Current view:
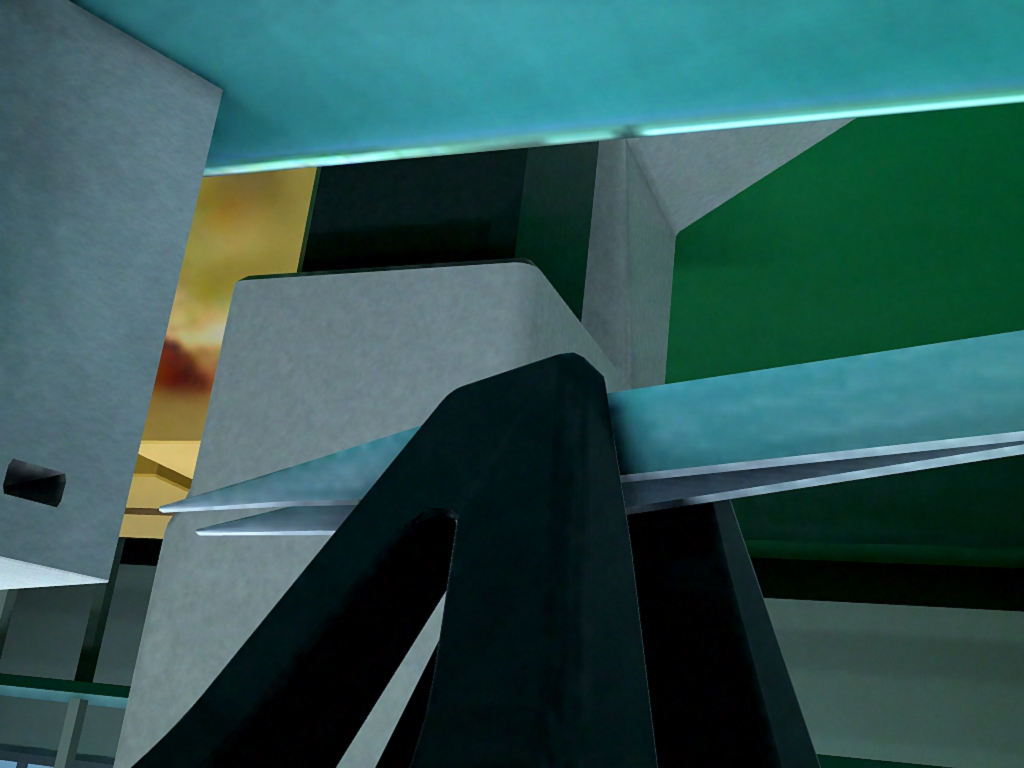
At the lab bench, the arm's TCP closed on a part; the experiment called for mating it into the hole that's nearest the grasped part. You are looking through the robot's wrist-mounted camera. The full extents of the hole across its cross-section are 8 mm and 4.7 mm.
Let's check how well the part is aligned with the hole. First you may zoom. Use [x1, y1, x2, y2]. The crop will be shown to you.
[0, 260, 440, 700]
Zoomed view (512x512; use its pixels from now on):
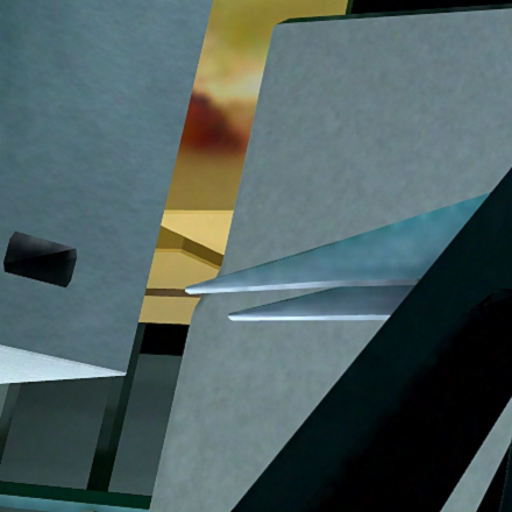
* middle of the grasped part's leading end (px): (210, 303)
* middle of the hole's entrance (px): (40, 259)
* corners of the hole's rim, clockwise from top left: (12, 230), (79, 249), (69, 288), (1, 270)
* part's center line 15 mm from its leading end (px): (299, 289)
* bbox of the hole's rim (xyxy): [1, 230, 79, 288]
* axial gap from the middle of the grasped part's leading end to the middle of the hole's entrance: 34.1 mm
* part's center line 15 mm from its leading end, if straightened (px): (300, 291)
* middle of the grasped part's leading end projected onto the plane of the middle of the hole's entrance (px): (50, 324)

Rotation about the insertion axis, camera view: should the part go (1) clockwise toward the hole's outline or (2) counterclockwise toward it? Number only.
2

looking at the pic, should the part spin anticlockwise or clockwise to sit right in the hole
anticlockwise
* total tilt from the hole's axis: 1°
